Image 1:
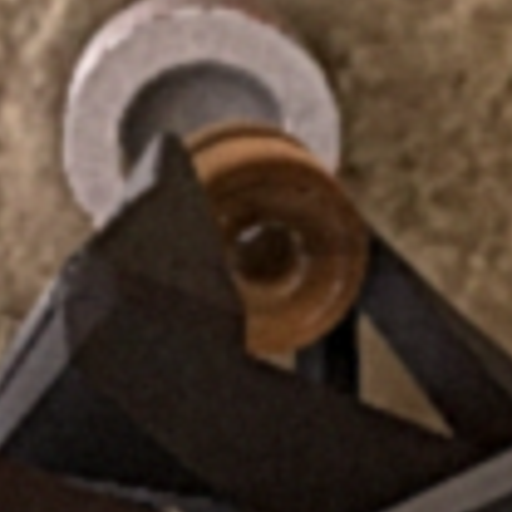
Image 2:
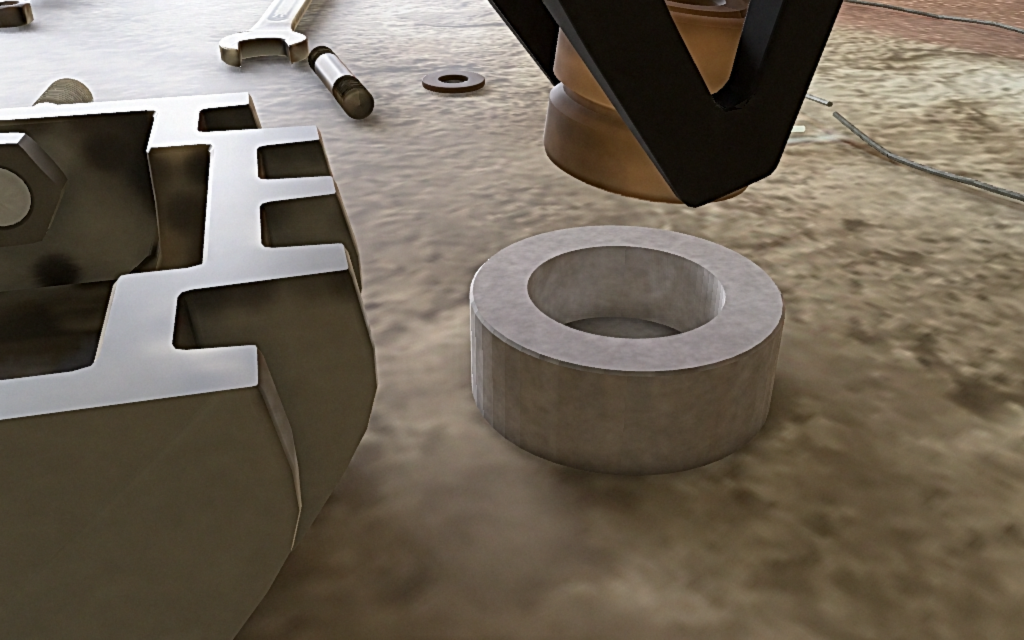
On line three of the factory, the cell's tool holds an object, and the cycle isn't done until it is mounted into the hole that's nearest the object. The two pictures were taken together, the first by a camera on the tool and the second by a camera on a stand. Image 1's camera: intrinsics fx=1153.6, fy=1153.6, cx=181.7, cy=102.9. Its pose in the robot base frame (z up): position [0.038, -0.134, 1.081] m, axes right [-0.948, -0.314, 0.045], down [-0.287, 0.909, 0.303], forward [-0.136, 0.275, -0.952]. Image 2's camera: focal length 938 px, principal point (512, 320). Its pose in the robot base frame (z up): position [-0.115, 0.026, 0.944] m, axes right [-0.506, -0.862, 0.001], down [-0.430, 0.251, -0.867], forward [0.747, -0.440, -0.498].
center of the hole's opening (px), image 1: (203, 145)
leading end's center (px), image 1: (235, 208)
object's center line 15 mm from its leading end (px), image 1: (252, 237)
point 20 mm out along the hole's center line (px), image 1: (210, 182)
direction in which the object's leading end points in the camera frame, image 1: [-0.14, -0.23, 0.96]
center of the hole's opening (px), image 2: (625, 288)
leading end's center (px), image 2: (645, 164)
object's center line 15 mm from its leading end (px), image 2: (665, 71)
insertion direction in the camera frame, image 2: [0.00, 0.87, 0.50]
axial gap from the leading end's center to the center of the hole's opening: 24.9 mm
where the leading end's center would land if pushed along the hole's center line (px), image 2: (635, 302)
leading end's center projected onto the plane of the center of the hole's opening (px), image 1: (224, 159)

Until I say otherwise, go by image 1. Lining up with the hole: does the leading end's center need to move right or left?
left

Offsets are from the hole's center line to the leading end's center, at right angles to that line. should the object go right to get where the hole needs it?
no

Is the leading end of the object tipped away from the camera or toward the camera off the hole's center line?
away

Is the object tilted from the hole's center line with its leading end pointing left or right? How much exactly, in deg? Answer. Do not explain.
6° left

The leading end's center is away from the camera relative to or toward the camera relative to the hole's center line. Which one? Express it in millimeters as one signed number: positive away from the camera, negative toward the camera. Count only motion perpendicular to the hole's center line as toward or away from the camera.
3.9

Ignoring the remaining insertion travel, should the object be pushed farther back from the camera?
No.
